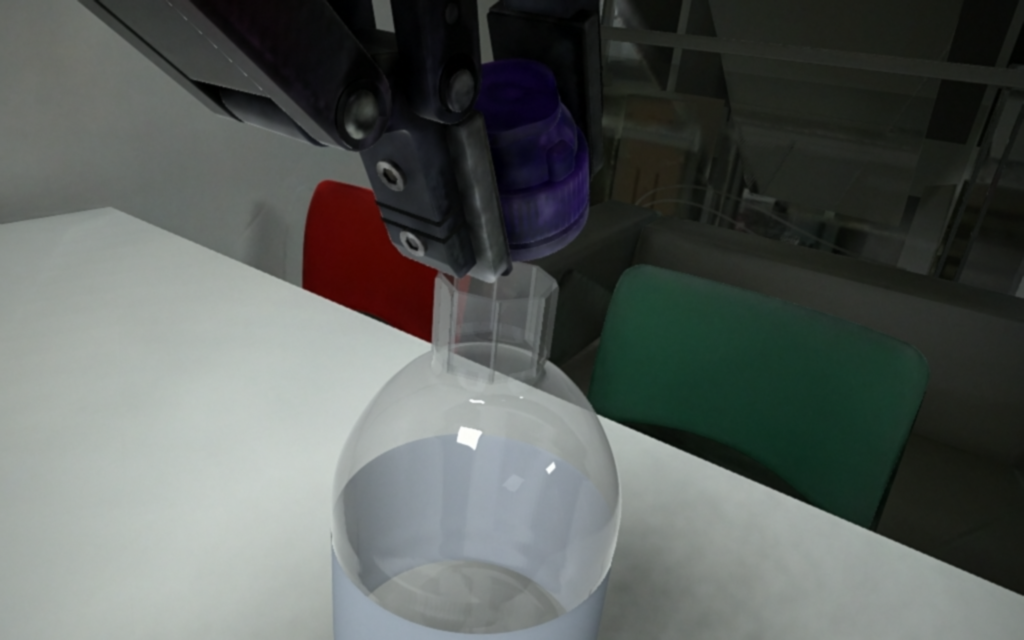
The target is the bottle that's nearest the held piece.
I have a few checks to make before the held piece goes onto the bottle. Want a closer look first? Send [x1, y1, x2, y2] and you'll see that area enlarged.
[290, 20, 650, 380]
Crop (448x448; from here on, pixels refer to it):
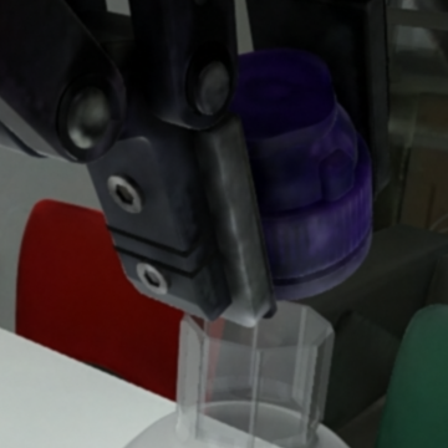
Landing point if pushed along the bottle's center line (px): x=271, y=309
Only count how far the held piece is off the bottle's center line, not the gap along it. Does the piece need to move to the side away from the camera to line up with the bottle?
No
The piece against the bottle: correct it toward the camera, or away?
toward the camera
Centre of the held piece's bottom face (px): x=278, y=236
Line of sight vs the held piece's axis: 48.7°
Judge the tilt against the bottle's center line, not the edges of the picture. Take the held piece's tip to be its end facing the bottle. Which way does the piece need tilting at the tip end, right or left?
Left
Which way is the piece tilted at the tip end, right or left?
Right
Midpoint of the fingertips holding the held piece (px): x=276, y=241
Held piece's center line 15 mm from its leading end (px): x=272, y=165
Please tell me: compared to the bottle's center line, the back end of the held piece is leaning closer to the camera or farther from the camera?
Closer
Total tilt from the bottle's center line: 27.5°
